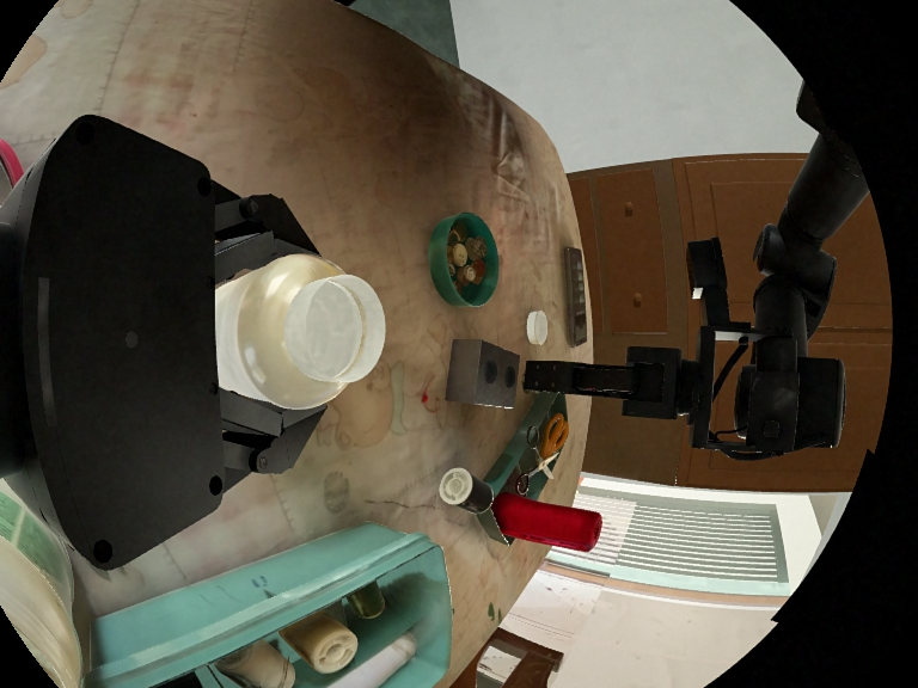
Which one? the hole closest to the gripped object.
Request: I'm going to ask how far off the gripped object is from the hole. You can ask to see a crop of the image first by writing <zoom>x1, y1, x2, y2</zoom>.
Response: <zoom>460, 320, 580, 440</zoom>
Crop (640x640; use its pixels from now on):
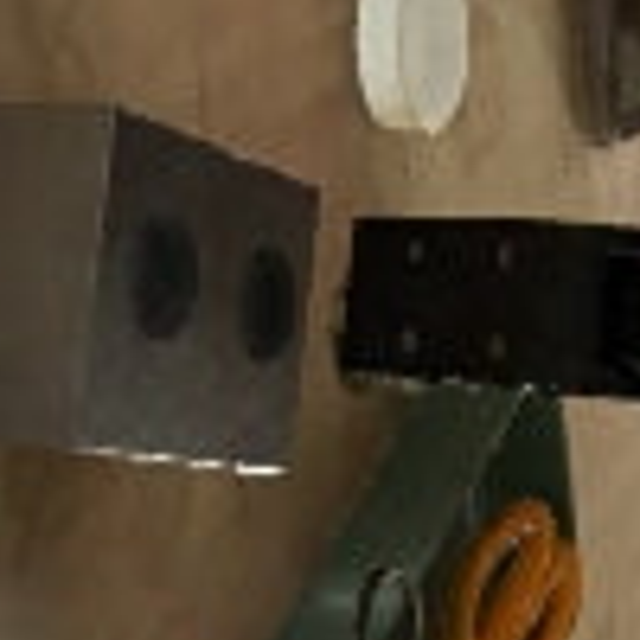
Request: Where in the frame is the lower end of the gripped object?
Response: x=350, y=339
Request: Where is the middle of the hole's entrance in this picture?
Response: x=268, y=304
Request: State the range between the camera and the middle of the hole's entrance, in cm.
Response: 35.3 cm
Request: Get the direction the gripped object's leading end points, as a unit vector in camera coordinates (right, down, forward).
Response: [-0.85, 0.13, 0.50]
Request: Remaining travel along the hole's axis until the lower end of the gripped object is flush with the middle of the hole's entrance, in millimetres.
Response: 17 mm
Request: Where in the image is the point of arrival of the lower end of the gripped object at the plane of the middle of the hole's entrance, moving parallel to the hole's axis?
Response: x=264, y=333
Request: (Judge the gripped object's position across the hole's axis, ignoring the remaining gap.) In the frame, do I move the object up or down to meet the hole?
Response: up
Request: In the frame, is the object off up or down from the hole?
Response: down
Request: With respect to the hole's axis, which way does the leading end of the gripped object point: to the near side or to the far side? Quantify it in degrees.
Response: Near side, 4 degrees
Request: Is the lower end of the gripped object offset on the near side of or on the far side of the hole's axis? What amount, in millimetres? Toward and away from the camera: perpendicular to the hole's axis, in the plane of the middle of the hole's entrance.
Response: Hard to tell from this view: probably between 4 mm to the near side and 7 mm to the far side. A closer look or another angle would help.
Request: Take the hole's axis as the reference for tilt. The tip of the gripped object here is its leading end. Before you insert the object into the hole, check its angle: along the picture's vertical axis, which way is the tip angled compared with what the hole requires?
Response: Down
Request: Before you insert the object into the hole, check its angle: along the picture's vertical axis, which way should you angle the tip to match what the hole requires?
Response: Up
